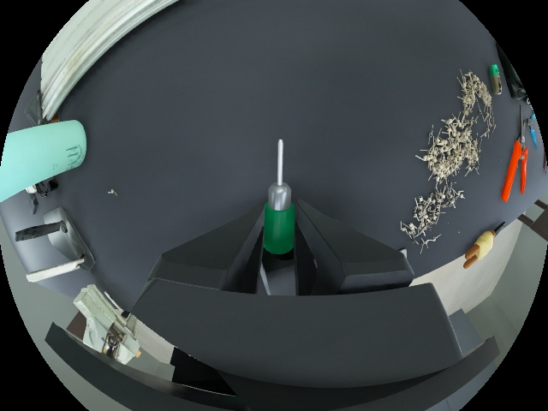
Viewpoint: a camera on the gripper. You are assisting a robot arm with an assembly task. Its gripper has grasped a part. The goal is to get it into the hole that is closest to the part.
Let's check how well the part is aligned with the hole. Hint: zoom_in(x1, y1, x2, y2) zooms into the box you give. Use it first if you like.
zoom_in(190, 100, 360, 270)
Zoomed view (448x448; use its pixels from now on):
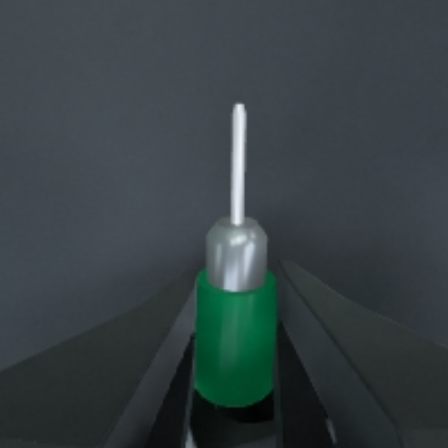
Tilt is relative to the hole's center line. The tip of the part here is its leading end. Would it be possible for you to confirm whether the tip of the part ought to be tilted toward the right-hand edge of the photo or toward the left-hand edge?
It ought to be tilted toward the right-hand edge.
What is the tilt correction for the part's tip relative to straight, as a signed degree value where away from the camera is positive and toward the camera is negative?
-3°
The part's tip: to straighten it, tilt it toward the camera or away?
Toward, by 3°.
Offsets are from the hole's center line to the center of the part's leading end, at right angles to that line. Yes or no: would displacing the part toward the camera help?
Yes
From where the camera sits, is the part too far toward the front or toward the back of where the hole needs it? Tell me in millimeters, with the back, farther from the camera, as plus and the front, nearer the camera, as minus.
+4.2 mm
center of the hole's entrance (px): (256, 395)
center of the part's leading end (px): (233, 383)
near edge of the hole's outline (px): (261, 422)
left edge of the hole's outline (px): (213, 401)
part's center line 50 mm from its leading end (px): (238, 167)
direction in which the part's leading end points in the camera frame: [-0.01, 0.90, 0.43]
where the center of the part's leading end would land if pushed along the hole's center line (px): (234, 388)
